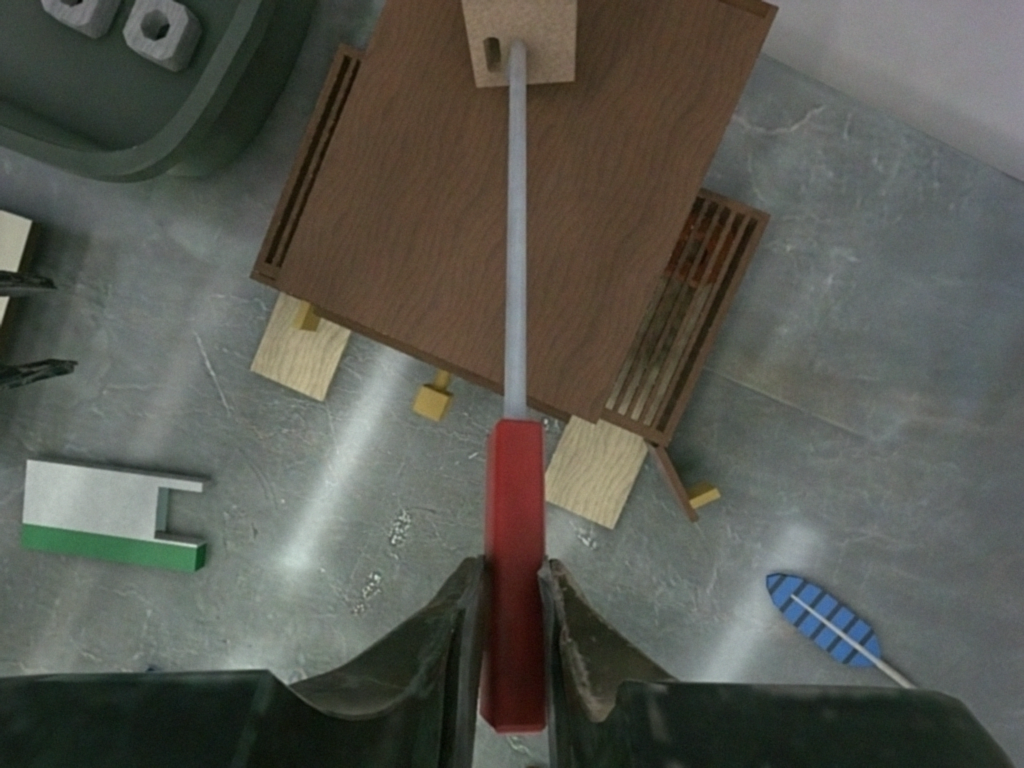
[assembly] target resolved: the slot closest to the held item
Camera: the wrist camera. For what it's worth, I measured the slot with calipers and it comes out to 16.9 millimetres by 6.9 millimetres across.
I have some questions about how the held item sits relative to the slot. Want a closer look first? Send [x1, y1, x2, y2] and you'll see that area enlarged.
[430, 0, 600, 170]
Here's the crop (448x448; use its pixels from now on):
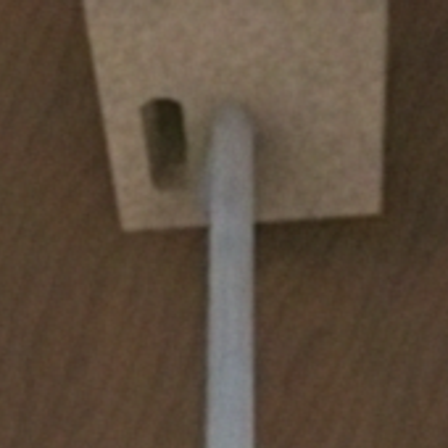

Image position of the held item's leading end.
[225, 154]

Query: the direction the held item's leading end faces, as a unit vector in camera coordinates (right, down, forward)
[0.01, -0.91, 0.41]

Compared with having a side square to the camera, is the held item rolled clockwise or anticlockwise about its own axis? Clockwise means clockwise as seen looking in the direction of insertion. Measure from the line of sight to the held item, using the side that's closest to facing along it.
Clockwise

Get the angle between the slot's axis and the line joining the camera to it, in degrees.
40°

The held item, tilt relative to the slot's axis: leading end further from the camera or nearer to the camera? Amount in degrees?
Further, 6°

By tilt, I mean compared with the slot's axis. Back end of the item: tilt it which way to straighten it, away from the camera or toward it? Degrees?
Away from the camera, 6°

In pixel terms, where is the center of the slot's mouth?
[166, 145]

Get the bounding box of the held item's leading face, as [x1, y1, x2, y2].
[202, 106, 251, 200]

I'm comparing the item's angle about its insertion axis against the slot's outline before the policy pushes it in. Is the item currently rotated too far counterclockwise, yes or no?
No.

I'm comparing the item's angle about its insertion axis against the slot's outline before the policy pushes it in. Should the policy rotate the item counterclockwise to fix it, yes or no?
Yes.

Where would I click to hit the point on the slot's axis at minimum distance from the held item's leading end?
[165, 159]

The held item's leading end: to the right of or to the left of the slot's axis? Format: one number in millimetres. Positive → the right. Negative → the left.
9.7

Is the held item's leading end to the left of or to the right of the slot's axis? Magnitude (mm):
Right, 9.7 mm

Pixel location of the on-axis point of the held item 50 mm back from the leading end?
[222, 379]

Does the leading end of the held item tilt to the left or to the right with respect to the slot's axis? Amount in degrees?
Right, 1°

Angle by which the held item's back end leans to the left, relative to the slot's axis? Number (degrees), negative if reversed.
1

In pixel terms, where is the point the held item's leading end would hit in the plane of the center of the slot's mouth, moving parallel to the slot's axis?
[225, 141]
